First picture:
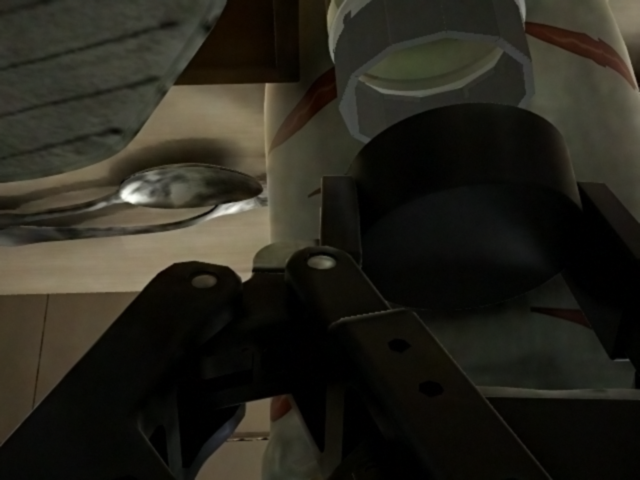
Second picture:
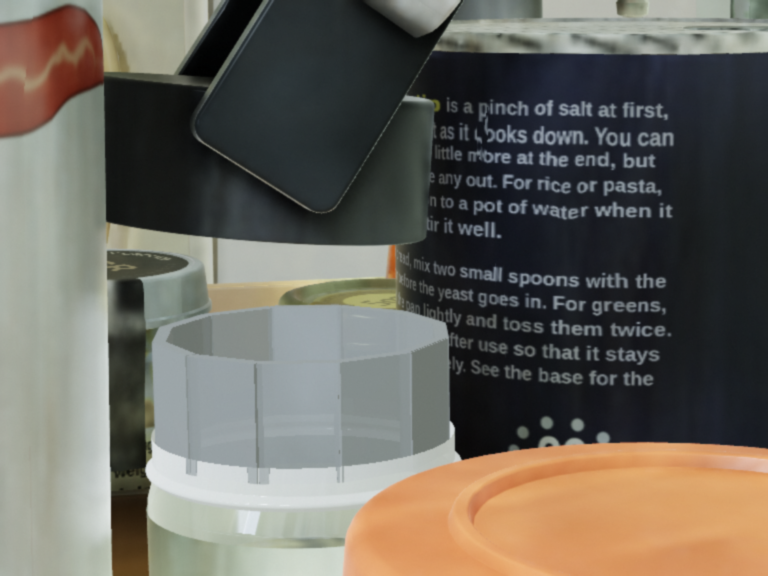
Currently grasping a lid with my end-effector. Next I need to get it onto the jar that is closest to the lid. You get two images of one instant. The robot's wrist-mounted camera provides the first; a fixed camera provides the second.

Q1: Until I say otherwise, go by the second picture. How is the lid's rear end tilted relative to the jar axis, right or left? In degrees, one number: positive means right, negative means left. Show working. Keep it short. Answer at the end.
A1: Leading end at (251,224)
10 mm back along its center line: (257,154)
If it were straight, that would be at (250,154)
The difference has a component of 6.8 px right
At about 7.02 px/mm, that's 6.8 / 7.02 = 1.0 mm
Its rear end leans asin(1.0 / 10) = 6° that way, so its leading end points left
Final answer: 6
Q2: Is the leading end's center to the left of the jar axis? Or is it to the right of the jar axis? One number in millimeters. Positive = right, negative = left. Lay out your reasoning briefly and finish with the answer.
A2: Leading end at (251,224), jar at (300,330)
Gap along the axis ≈ 16.4 mm
Pushed straight on, it lands at (253,336)
Its miss has a component of 47.1 px left
Scale that way ≈ 6.87 px/mm
Offset = 47.1 / 6.87 = 6.9 mm
Final answer: -6.9
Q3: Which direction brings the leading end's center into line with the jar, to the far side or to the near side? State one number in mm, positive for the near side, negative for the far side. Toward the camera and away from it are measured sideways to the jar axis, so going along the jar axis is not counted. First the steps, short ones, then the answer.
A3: The second picture: leading end at (251,224), jar at (300,330)
The first picture: leading end at (454,180), jar at (437,101)
Let g be the gap along the axis, d the offset away from the second picture's camera, and s the offset to the right in the second picture
s ≈ -6.9 mm
In the second picture it looks 15.4 mm out along the axis: 0.98 g + 0.18 d = 15.4
In the first picture it looks 1.0 mm across the axis (right is positive): -0.92 d + 0.39 s = 1.0
Solving: g = 16.5 mm, d = -4.0 mm
Final answer: -4.0
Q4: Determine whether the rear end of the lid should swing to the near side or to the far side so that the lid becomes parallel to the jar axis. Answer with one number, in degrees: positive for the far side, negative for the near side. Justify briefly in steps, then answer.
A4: Leading end at (251,224)
10 mm back along its center line: (257,154)
If it were straight, that would be at (250,154)
The difference has a component of 0.2 px to the far side
At about 0.7 px/mm, that's 0.2 / 0.7 = 0.3 mm
Its rear end leans asin(0.3 / 10) = 2° that way, so its leading end points to the near side
Final answer: -2
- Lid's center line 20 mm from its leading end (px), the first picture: (466,255)
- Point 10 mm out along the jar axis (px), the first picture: (443,138)
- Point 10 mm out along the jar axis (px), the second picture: (299,263)
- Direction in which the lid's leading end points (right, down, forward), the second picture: [-0.09, 0.99, 0.13]
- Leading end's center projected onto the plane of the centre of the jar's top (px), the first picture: (444,121)
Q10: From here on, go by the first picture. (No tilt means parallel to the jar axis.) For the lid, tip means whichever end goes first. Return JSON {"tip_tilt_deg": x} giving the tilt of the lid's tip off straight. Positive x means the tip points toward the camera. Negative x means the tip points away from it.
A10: {"tip_tilt_deg": -6}
